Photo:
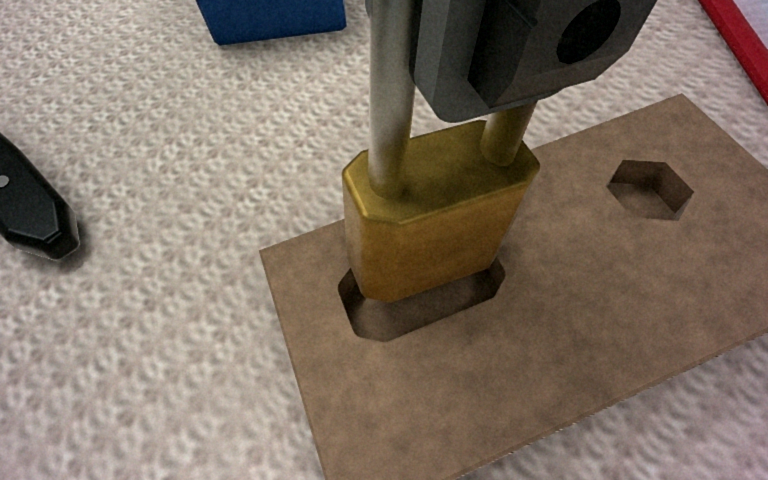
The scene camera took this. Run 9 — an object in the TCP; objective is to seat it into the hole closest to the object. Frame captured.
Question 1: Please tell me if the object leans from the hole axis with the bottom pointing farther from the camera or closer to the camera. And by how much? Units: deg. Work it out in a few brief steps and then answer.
Bottom at (423, 254)
30 mm back along its center line: (442, 171)
If it were straight, that would be at (424, 176)
The difference has a component of 4.9 px farther from the camera
At about 4.32 px/mm, that's 4.9 / 4.32 = 1.1 mm
Its upper end leans asin(1.1 / 30) = 2° that way, so its bottom points closer to the camera
=> 2 degrees closer
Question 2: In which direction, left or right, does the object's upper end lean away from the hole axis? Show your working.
Bottom at (423, 254)
30 mm back along its center line: (442, 171)
If it were straight, that would be at (424, 176)
The difference has a component of 17.4 px right
At about 5.5 px/mm, that's 17.4 / 5.5 = 3.2 mm
Its upper end leans asin(3.2 / 30) = 6° that way, so its bottom points left
=> Right
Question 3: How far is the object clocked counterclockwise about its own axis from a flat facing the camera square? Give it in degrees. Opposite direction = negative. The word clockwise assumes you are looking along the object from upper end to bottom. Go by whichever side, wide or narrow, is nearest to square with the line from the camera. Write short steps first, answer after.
Across its bottom, its midline runs from (354, 277) to (488, 232)
Square to the camera, that would run from (352, 238) to (497, 270)
So it's rolled about 35° counterclockwise
=> 35
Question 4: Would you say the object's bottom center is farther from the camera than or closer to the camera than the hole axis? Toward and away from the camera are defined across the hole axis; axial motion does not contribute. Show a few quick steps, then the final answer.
Bottom at (423, 254), hole at (421, 280)
Gap along the axis ≈ 2.6 mm
Pushed straight in, it lands at (423, 259)
Its miss has a component of 20.7 px farther from the camera
Scale that way ≈ 3.7 px/mm
Offset = 20.7 / 3.7 = 5.6 mm
=> Farther
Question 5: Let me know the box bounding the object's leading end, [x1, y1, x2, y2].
[348, 212, 498, 302]
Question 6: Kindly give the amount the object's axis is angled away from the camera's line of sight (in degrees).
31
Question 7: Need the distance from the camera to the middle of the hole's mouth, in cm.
10.7 cm
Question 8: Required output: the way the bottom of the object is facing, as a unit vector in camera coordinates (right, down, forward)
[-0.03, 0.53, 0.85]
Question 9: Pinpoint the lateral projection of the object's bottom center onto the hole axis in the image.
(421, 275)
